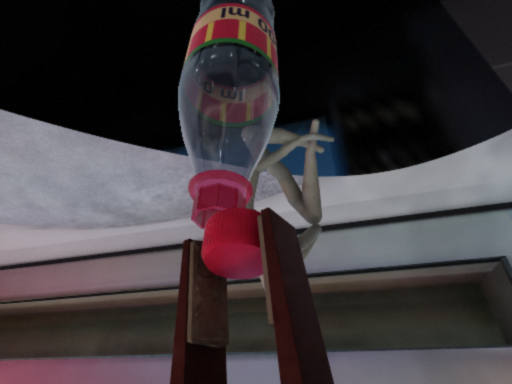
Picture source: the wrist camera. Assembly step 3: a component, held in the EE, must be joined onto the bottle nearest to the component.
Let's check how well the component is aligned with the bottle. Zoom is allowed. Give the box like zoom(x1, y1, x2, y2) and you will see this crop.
zoom(150, 150, 340, 340)
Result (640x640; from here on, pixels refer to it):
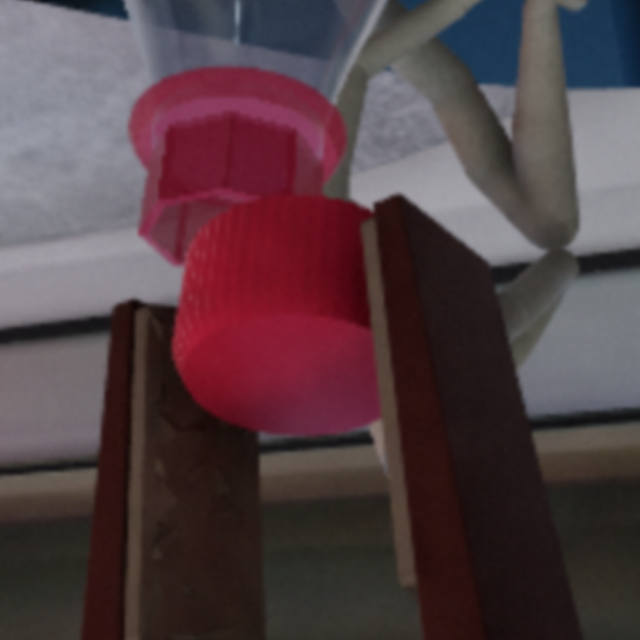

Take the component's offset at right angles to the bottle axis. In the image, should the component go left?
Yes

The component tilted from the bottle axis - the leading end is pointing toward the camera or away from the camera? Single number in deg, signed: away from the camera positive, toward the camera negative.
9.8

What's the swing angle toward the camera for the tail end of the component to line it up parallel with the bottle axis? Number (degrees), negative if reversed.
-9.8

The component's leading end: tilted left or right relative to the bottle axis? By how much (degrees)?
0.7° right

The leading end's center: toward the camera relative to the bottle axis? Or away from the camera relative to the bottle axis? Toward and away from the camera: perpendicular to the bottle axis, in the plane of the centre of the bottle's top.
Toward

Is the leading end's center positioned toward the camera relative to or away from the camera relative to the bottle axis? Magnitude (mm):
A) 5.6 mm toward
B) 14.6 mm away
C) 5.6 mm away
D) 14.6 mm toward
A

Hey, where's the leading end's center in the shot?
[303, 271]

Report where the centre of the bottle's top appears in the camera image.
[229, 236]

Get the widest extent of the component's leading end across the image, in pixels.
234

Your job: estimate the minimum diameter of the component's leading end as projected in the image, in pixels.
142

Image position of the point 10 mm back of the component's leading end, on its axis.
[299, 337]

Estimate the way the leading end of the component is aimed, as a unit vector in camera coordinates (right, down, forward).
[0.00, -0.71, 0.70]

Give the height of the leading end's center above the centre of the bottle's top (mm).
7.6

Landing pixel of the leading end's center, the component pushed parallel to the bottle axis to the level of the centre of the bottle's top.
[305, 220]
